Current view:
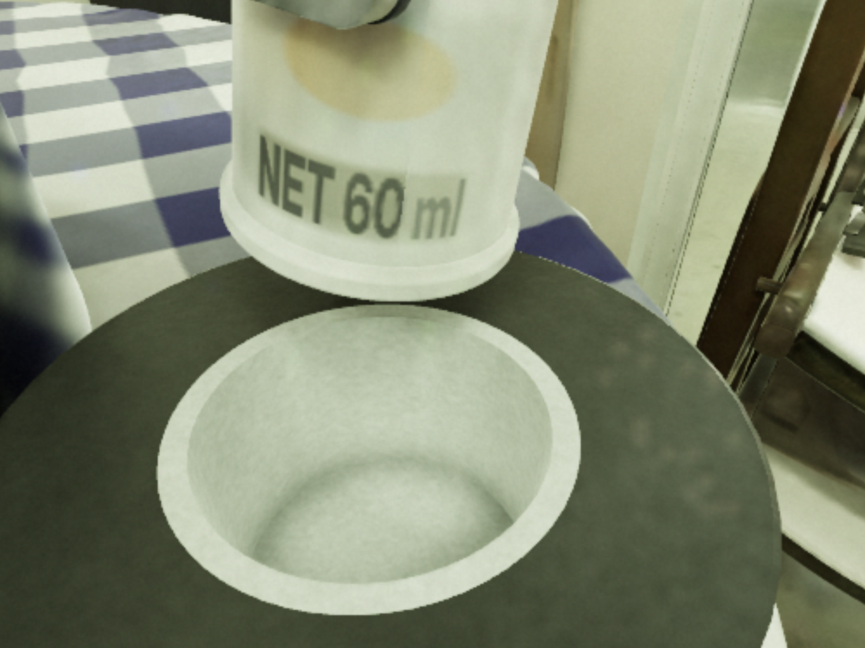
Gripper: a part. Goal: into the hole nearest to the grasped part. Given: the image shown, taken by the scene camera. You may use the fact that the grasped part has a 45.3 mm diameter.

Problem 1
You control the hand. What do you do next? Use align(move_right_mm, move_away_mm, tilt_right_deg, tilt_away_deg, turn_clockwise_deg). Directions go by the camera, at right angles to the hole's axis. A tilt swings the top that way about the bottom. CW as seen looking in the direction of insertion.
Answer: align(-3.0, -29.9, -10, 4, 0)
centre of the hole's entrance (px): (372, 422)
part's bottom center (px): (373, 213)
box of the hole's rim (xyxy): [187, 317, 551, 583]
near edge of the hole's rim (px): (384, 582)
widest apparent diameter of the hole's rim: 366 px
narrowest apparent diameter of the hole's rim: 263 px
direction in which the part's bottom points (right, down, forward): [-0.17, 0.70, 0.70]
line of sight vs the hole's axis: 45 deg
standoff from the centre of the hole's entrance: 16.2 mm
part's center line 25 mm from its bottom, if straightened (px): (358, 36)
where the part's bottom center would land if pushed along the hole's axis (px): (380, 299)
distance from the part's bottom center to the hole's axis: 30.0 mm
